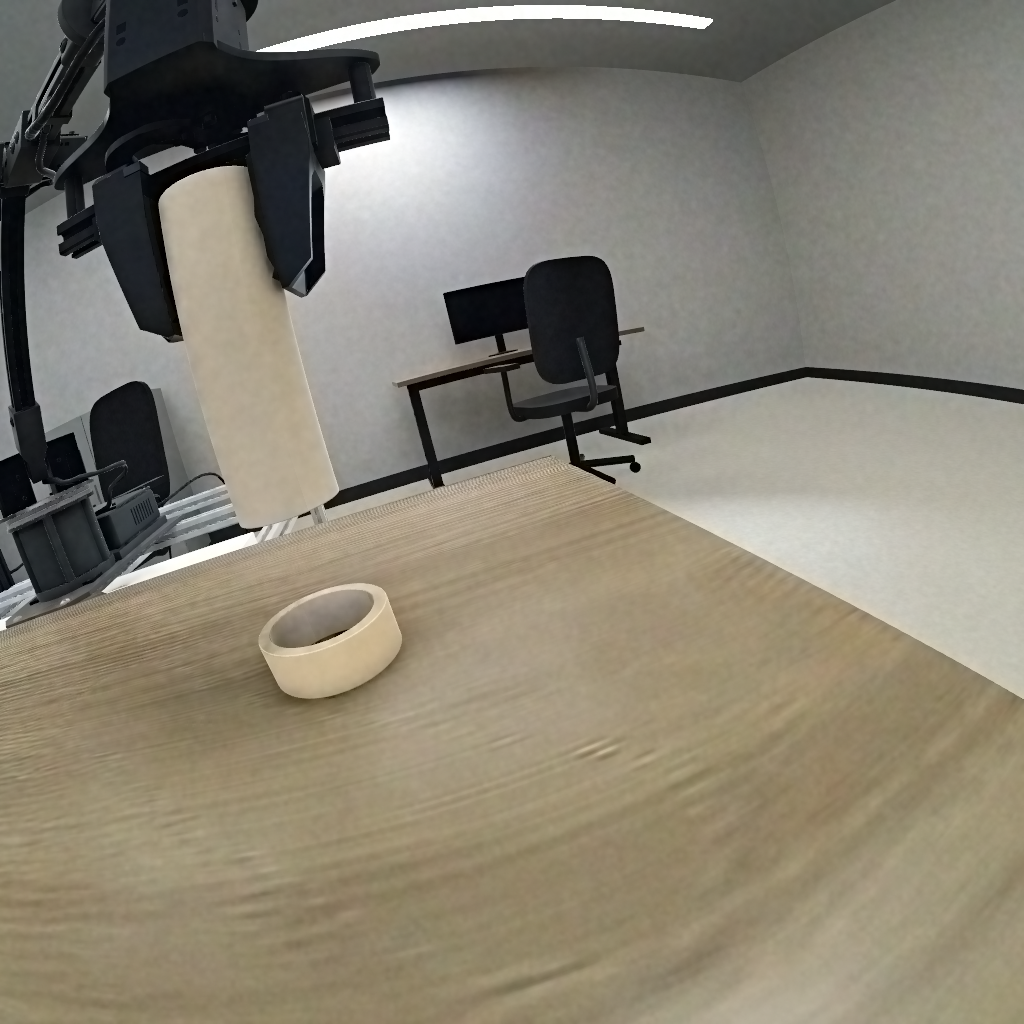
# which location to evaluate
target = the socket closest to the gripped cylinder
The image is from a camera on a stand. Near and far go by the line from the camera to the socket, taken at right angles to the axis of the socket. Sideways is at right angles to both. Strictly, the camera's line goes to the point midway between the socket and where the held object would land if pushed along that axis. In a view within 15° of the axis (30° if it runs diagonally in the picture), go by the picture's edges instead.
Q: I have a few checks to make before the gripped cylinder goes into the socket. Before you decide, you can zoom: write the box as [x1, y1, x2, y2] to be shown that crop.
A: [0, 150, 600, 750]
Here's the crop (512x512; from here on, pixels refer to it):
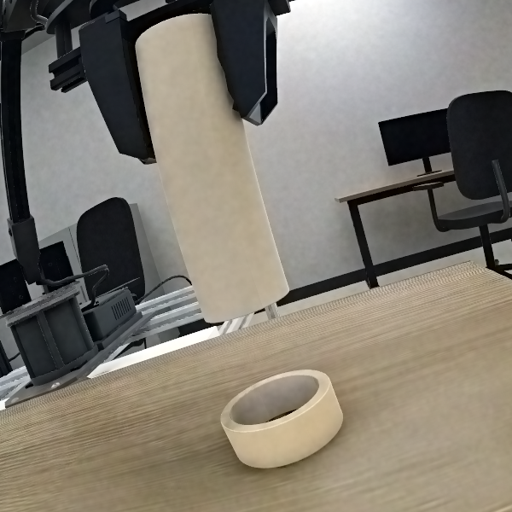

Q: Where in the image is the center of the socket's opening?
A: (273, 397)

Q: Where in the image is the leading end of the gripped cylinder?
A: (246, 304)

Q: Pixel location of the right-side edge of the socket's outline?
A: (317, 379)

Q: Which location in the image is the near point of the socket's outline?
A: (281, 417)

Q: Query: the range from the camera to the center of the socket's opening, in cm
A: 15.4 cm

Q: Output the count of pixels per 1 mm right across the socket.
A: 2.9

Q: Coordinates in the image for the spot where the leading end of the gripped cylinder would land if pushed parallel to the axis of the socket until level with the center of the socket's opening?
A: (281, 395)

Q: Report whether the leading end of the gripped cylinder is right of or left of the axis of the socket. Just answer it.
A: Right

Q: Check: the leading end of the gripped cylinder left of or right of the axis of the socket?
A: Right

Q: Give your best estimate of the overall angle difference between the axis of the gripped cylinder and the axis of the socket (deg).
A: 1

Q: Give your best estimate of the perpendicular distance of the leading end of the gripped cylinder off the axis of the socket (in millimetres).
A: 2.8
